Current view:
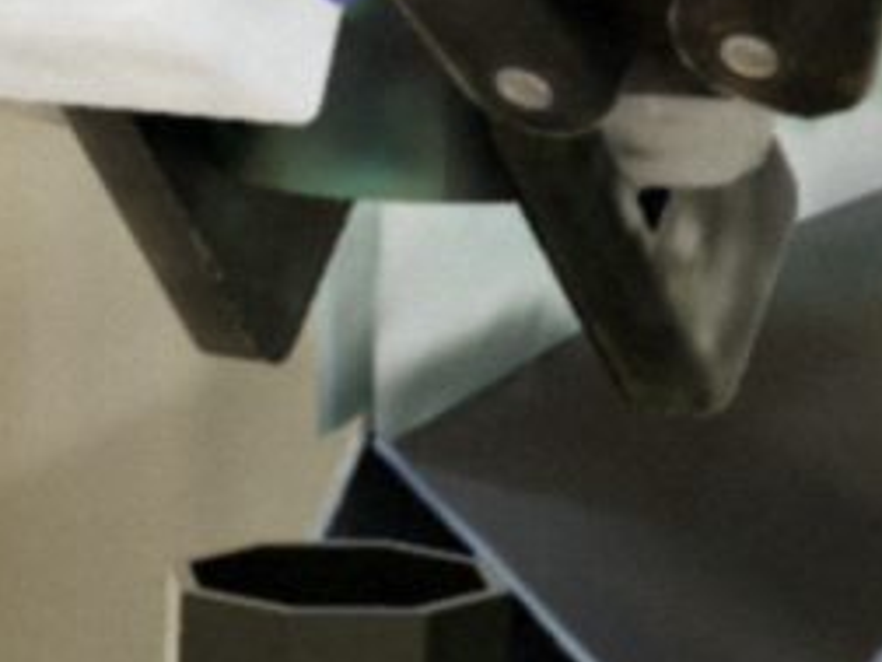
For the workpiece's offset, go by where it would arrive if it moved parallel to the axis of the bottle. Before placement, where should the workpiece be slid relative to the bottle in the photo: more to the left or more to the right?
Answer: It should be slid more to the left.

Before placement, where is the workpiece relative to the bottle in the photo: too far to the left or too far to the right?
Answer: It's too far to the right.

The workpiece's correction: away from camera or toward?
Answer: Toward the camera.

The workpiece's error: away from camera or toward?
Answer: Away from the camera.

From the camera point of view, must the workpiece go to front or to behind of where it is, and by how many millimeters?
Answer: To front, 4.2 mm
